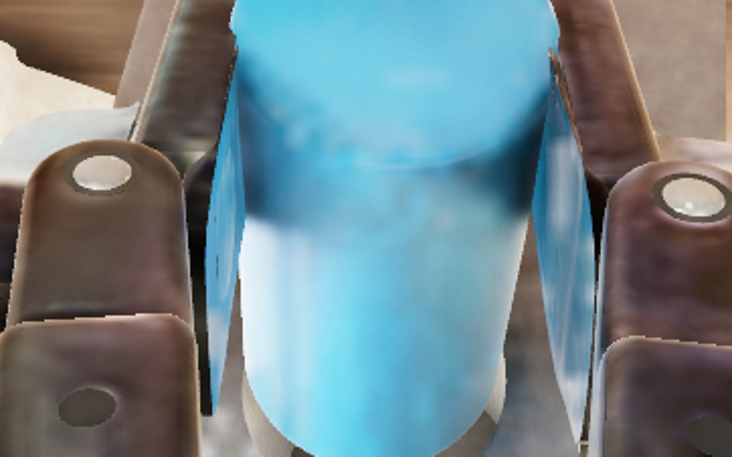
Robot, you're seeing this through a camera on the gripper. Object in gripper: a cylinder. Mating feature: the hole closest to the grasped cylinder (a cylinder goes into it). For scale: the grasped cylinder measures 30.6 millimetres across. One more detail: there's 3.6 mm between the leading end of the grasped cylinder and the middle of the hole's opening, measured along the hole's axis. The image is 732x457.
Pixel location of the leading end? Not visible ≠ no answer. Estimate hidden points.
[371, 351]
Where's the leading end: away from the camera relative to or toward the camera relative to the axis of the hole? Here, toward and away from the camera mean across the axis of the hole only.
away
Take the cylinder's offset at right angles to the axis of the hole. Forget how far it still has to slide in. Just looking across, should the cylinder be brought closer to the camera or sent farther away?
closer
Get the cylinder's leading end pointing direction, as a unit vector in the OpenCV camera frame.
[-0.02, 0.69, 0.73]
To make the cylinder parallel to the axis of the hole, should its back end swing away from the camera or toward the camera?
toward
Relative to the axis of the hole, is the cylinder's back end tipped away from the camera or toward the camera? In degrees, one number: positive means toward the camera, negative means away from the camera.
-3
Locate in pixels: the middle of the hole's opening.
[373, 378]
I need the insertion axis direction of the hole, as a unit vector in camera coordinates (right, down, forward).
[0.12, 0.62, 0.77]
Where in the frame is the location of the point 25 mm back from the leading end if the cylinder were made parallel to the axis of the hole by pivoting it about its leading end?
[347, 252]
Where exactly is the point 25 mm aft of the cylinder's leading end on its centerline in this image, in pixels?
[381, 236]
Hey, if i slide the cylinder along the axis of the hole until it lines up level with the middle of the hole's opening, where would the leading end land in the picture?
[374, 364]
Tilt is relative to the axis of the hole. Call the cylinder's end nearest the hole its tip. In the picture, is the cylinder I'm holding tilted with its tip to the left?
Yes
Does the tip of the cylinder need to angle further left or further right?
Further right
